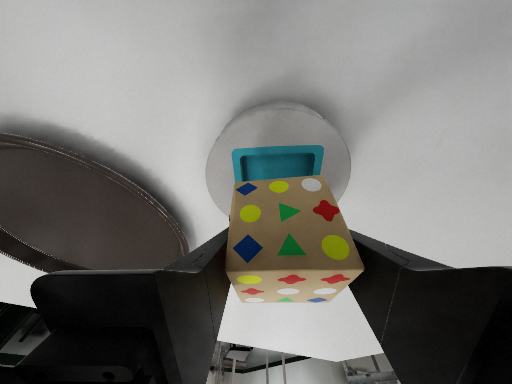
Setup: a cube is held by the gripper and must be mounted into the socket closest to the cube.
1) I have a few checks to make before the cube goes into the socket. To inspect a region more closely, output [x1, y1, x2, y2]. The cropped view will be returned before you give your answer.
[160, 70, 390, 300]
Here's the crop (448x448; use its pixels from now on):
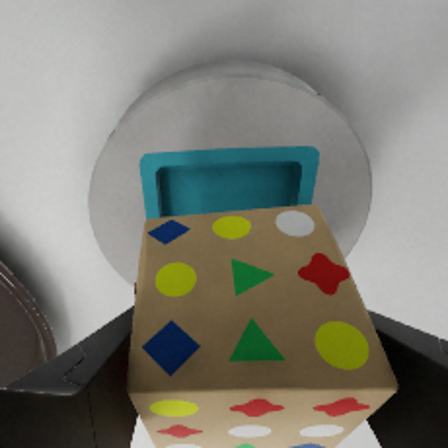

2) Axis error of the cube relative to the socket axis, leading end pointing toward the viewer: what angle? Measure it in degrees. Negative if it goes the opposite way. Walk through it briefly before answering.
If it were straight, the cube would be seen about 42° from end-on
It's seen about 50° from end-on
Its back end leans 50 - 42 = 8° away from the viewer, so its leading end points toward the viewer
=> 8

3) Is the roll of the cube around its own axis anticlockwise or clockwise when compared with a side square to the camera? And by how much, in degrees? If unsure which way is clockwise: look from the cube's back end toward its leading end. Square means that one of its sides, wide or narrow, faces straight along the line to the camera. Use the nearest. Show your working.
Across its leading end, its midline runs from (159, 269) to (306, 259)
Square to the camera, that would run from (160, 271) to (306, 256)
So it's rolled about 3° clockwise
=> clockwise, 3°
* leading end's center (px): (231, 264)
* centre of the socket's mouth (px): (226, 225)
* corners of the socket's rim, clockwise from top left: (151, 167), (304, 158), (287, 271), (167, 276)
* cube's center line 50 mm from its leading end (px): (247, 404)
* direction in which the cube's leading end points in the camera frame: [0.01, -0.71, 0.70]
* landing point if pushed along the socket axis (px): (226, 226)
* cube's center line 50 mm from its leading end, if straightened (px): (248, 392)
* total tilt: 8°
